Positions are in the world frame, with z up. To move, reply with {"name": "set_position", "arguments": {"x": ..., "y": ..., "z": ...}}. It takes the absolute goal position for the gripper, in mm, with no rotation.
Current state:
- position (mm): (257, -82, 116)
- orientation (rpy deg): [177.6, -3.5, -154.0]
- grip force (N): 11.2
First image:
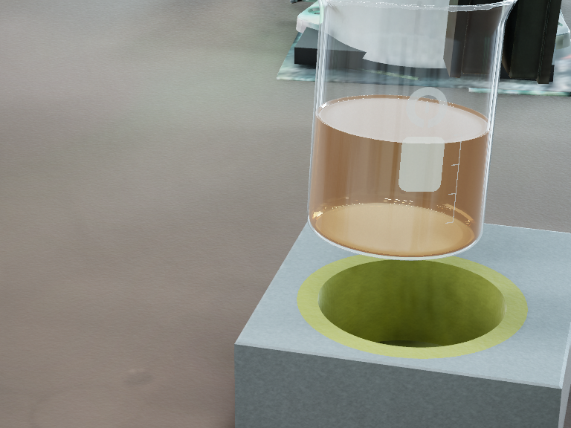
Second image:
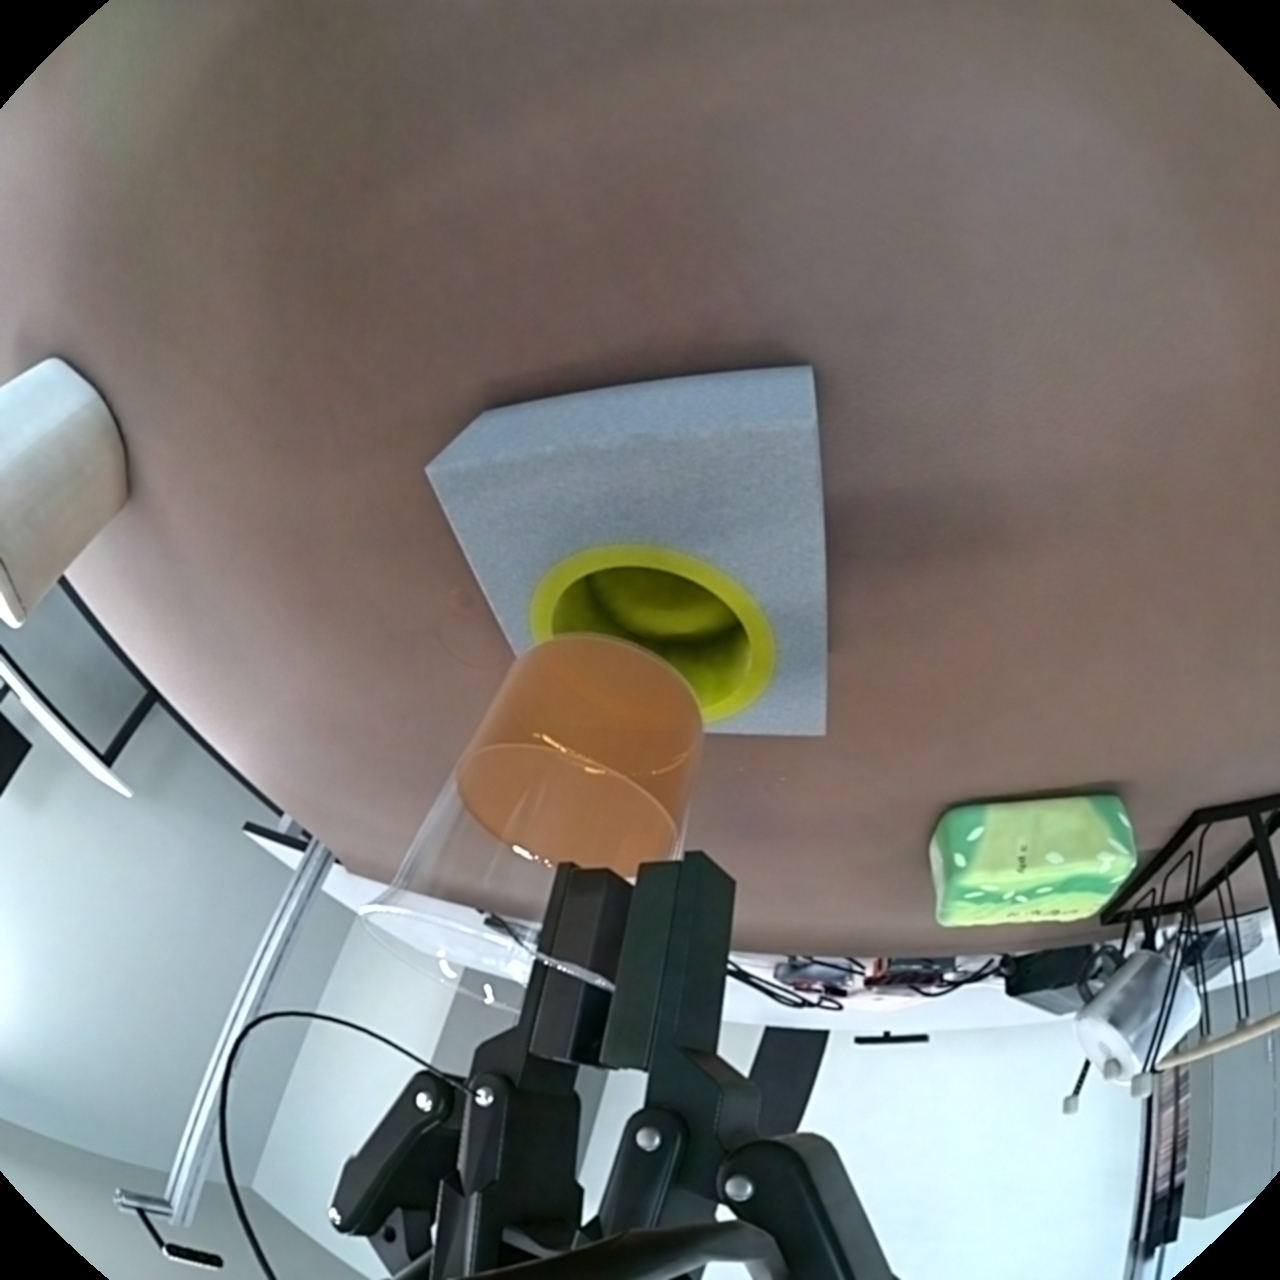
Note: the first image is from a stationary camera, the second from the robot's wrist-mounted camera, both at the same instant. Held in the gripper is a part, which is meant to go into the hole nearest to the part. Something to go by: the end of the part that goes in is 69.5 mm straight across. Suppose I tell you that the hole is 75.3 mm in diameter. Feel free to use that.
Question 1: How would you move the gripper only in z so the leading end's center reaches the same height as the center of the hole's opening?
{"name": "set_position", "arguments": {"x": 257, "y": -82, "z": 87}}
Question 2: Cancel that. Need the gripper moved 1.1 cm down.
{"name": "set_position", "arguments": {"x": 257, "y": -82, "z": 105}}
